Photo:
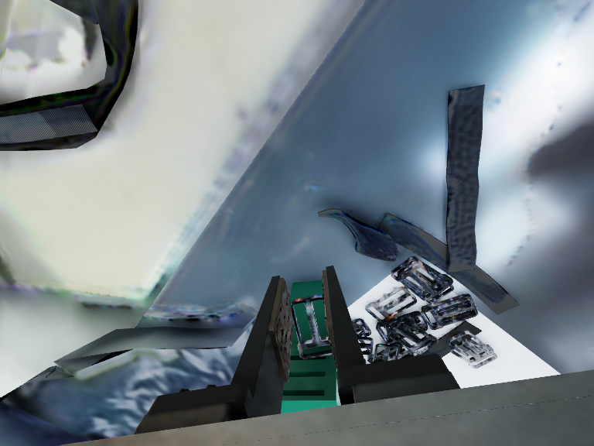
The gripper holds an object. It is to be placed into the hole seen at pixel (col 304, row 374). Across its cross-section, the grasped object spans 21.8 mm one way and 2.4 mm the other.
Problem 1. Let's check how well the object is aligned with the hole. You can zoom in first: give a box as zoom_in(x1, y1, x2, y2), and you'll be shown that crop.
zoom_in(250, 280, 380, 410)
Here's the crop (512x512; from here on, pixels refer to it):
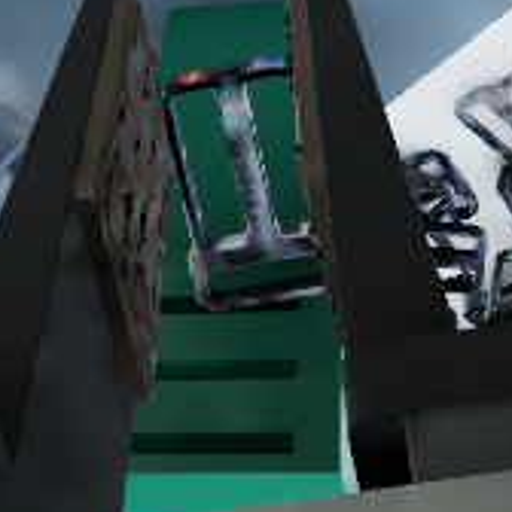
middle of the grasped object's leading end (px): x=278, y=296
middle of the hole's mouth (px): x=216, y=370
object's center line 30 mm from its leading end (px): x=233, y=107
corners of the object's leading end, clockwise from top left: x=203, y=303, x=352, y=277, x=355, y=289, x=203, y=315
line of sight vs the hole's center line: 37°
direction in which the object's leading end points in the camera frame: [0.22, 0.94, 0.26]
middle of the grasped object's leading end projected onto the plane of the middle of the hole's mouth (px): x=284, y=321

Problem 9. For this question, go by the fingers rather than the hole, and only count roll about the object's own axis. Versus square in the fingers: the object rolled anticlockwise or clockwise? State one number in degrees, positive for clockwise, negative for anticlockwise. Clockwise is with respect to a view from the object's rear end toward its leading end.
-2

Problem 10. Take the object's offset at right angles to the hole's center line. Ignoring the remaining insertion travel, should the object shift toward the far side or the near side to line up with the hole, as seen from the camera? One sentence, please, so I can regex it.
It should shift toward the near side.

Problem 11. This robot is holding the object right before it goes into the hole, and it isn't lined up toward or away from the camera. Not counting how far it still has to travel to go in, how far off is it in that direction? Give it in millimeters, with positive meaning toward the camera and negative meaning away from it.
-4.0 mm

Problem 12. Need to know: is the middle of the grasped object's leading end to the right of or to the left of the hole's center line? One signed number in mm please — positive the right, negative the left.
10.9

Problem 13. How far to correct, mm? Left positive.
10.9 mm

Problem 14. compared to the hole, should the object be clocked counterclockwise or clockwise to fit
clockwise

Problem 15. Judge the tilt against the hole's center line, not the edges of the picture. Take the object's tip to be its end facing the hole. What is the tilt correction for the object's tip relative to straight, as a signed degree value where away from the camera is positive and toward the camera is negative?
+13°
